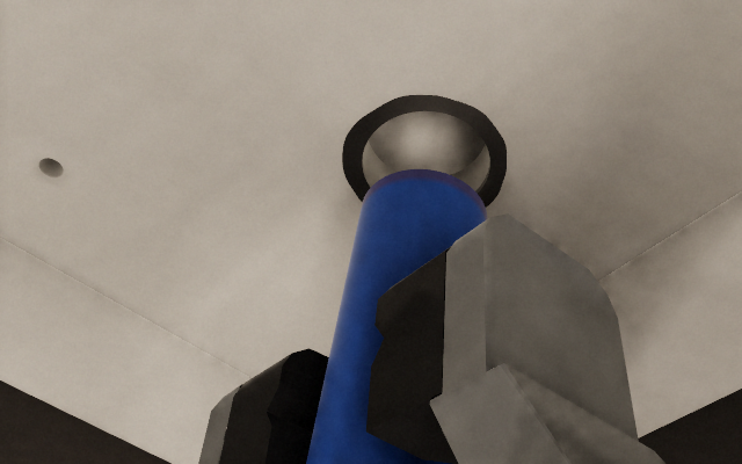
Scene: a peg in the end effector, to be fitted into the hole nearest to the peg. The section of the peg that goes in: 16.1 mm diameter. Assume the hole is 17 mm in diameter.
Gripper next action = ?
Swing the peg's back end 4° right and 3° towards the camera, pivoting on its leading end. Shift the peg 0.002 m towards the camera. Then slide it straight in.

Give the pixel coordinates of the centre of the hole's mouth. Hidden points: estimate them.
[425, 165]

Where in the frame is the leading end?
[424, 215]

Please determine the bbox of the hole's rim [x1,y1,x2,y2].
[362, 111, 489, 213]

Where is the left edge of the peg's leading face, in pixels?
[361, 209]

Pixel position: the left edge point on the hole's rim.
[361, 162]

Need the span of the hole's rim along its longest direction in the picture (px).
128 px

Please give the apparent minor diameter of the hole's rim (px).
102 px

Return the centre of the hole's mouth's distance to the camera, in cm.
11.0 cm

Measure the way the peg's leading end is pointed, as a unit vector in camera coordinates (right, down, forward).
[0.14, -0.69, 0.71]

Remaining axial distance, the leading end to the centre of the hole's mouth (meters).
0.009 m

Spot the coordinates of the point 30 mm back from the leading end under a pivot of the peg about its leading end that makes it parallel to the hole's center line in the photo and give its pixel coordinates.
[416, 409]

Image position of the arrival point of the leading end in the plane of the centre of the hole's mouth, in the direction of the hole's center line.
[425, 174]
